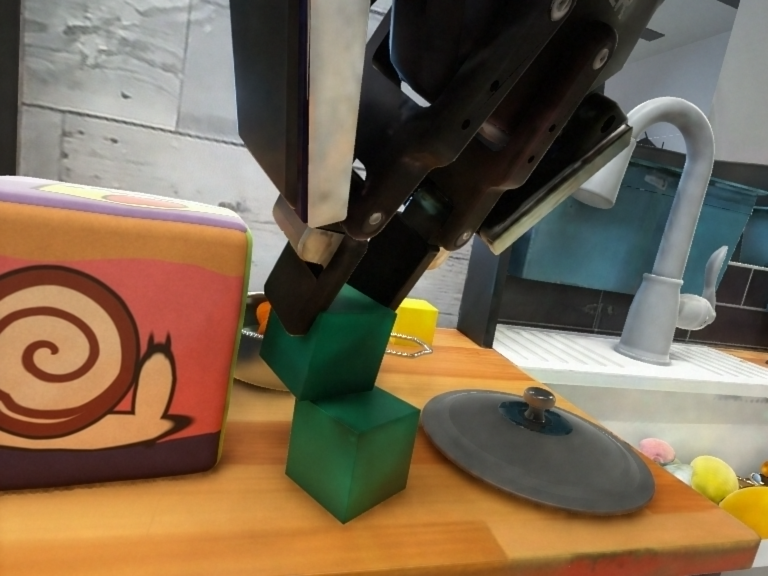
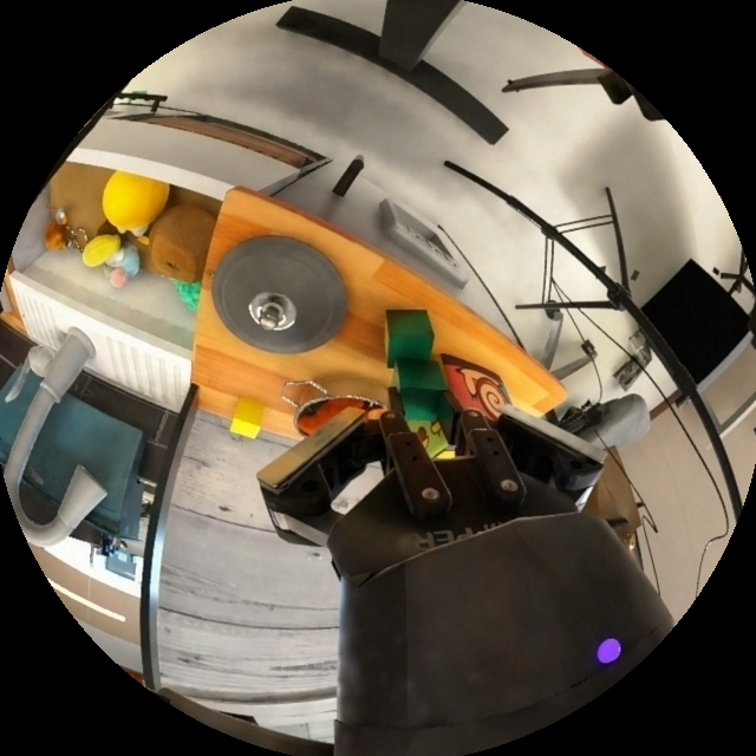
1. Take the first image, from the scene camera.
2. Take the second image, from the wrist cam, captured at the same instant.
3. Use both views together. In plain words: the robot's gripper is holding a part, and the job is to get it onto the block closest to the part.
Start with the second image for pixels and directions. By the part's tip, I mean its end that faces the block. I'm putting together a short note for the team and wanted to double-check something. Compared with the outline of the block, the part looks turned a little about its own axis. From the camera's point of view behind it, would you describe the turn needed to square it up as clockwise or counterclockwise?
Counterclockwise

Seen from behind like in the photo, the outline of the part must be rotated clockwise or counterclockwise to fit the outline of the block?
counterclockwise

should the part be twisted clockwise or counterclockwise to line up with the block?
counterclockwise

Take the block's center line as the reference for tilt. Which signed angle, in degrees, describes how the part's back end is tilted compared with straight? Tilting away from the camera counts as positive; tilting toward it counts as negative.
-9°

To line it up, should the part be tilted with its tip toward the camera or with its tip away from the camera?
Tilt it 9° with its tip toward the camera.

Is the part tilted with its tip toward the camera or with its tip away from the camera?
It's tilted 9° with its tip away from the camera.

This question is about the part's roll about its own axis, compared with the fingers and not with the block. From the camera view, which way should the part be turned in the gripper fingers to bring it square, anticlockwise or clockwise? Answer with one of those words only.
anticlockwise

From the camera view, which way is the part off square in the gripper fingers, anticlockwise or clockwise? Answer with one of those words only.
clockwise

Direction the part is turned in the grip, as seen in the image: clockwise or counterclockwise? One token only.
clockwise

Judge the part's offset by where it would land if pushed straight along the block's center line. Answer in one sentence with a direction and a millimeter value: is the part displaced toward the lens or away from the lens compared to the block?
It is displaced 18.9 mm away from the lens.

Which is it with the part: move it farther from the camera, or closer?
Move it closer to the camera, 18.9 mm.
